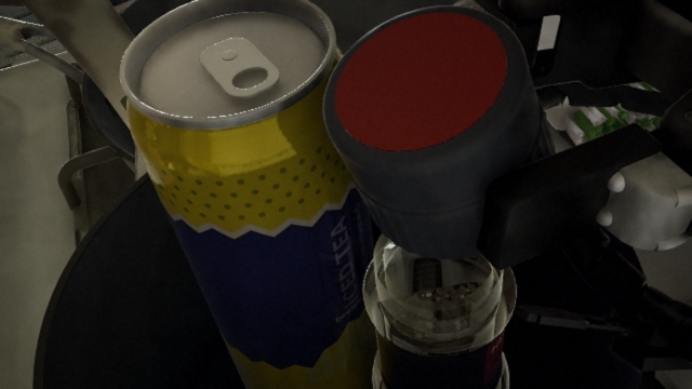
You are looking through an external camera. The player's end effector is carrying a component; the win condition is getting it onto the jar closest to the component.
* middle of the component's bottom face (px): (458, 174)
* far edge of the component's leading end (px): (453, 100)
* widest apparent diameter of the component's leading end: 195 px
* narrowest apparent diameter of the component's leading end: 156 px
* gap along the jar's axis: 26.4 mm
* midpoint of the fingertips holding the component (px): (419, 163)
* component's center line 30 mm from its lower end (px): (422, 90)
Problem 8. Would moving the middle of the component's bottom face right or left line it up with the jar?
left
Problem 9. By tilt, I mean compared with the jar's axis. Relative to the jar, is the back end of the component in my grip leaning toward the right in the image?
No
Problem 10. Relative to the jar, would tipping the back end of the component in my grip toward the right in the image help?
Yes
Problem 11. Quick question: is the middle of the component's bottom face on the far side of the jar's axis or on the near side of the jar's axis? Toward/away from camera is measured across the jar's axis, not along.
far side
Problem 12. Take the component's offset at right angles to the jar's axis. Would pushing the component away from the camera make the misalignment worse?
Yes
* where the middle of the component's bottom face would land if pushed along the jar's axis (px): (457, 245)
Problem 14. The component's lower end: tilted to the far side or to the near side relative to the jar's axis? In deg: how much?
far side, 10 deg
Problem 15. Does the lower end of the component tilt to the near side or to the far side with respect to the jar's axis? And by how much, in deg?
far side, 10 deg
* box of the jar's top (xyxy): [373, 206, 504, 310]
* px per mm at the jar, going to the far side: 3.1
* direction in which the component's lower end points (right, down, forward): [0.35, 0.52, 0.78]
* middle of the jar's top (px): (437, 255)
